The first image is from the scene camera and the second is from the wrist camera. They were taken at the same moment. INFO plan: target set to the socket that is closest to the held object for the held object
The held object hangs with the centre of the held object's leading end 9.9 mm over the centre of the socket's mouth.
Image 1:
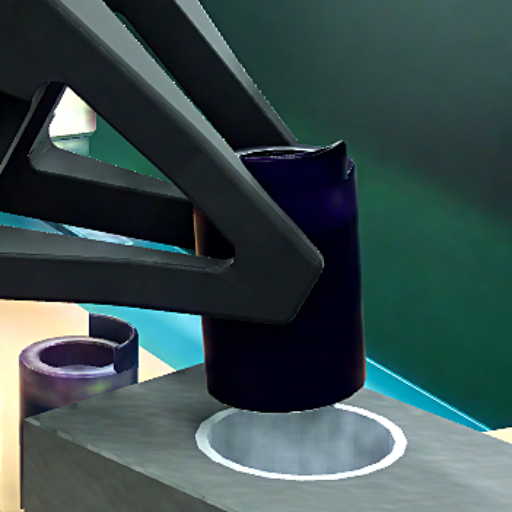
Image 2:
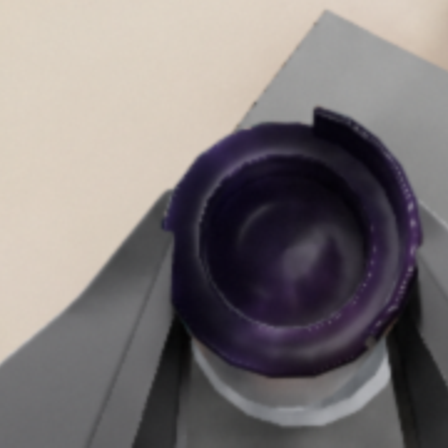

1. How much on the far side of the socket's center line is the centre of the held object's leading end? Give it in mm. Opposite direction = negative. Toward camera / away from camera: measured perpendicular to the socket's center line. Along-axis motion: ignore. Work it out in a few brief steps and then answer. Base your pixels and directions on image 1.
Image 1: bottom at x=286, y=384, socket at x=300, y=438
Image 2: bottom at x=283, y=305, socket at x=296, y=300
Let g be the gap along the axis, d the offset away from image 1's camera, and s the offset to the right in image 1
s ≈ -3.1 mm
In image 1 it looks 10.3 mm out along the axis: 0.93 g + 0.38 d = 10.3
In image 2 it looks -2.2 mm across the axis (right is positive): -0.98 d - 0.18 s = -2.2
Solving: g = 9.9 mm, d = 2.8 mm
So: +2.8
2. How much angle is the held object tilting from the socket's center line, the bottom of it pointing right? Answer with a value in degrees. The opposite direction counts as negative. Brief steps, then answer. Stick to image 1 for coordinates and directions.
Bottom at x=286, y=384
30 mm back along its center line: x=277, y=234
If it were straight, that would be at x=290, y=233
The difference has a component of 13.5 px left
At about 5.38 px/mm, that's 13.5 / 5.38 = 2.5 mm
Its rear end leans asin(2.5 / 30) = 5° that way, so its bottom points right
So: +5
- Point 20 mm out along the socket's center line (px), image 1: x=304, y=339
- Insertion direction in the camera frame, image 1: [-0.01, 0.94, 0.34]
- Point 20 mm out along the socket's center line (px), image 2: x=295, y=265
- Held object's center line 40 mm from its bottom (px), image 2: x=285, y=244
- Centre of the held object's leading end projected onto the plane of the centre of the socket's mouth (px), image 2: x=284, y=320
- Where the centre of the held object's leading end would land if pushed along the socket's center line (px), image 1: x=284, y=432
